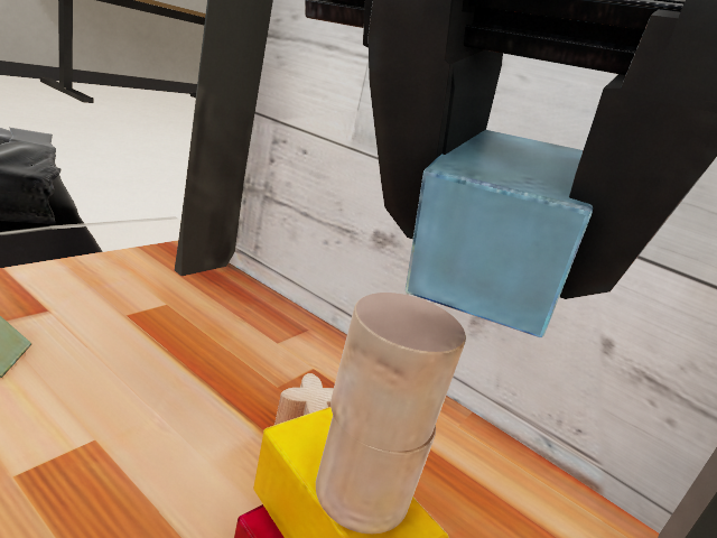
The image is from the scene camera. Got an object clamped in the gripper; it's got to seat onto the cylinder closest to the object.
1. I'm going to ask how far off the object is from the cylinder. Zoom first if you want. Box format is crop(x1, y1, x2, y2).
crop(270, 90, 640, 460)
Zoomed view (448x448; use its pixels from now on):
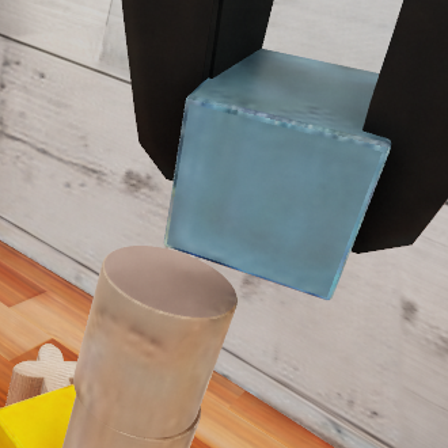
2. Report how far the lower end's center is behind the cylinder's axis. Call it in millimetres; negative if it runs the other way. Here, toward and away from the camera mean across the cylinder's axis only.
-5
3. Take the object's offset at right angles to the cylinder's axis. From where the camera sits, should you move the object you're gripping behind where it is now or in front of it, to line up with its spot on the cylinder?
Behind
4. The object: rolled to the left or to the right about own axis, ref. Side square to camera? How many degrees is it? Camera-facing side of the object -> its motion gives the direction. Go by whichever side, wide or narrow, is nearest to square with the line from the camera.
left, 6 degrees
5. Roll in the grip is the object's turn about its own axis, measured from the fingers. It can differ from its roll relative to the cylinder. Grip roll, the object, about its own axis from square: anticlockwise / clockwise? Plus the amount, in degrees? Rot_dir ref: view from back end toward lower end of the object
anticlockwise, 8 degrees
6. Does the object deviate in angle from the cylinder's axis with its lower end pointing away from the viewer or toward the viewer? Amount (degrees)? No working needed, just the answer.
away, 13 degrees
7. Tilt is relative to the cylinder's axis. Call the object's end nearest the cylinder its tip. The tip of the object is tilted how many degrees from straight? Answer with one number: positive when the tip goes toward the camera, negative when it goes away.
-13°
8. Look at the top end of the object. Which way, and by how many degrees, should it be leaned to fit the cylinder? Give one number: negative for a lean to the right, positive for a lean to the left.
-5°
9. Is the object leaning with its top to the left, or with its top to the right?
Top to the left
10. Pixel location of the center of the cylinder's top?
(170,277)
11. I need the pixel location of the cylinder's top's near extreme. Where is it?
(155,310)
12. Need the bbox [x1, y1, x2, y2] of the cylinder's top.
[102, 244, 239, 318]
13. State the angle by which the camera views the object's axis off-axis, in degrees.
57 degrees
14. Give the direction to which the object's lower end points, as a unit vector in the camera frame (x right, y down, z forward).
[-0.07, 0.82, 0.56]
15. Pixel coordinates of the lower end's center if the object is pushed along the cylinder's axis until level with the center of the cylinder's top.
(234,311)
